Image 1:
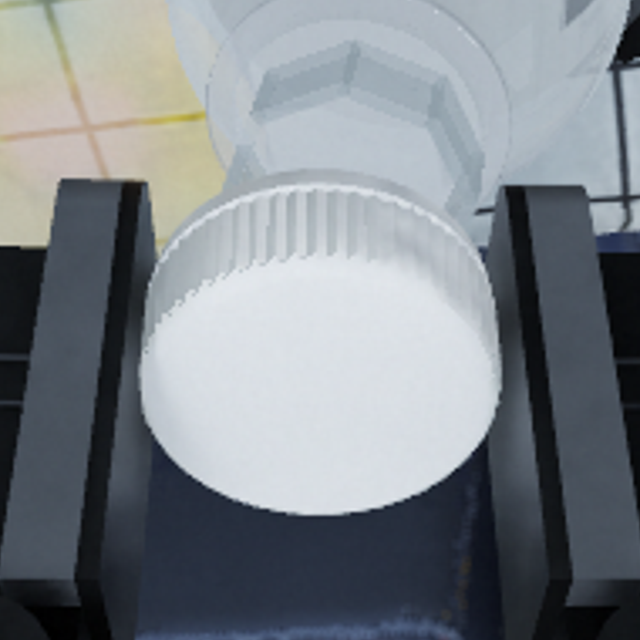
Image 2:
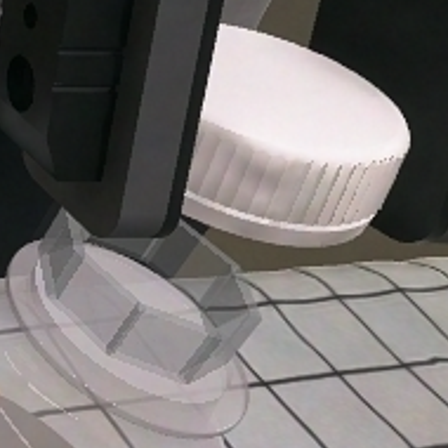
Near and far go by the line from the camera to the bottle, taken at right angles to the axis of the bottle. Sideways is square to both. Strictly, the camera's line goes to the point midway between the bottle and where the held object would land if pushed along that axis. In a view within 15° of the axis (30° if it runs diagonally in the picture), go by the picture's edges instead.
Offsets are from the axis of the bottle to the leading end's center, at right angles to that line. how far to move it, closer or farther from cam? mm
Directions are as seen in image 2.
closer, 0.6 mm
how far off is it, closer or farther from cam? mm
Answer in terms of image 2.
farther, 0.6 mm
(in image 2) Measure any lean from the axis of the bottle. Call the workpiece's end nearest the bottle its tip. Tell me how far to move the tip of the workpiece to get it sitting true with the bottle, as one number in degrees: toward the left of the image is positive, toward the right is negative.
9°
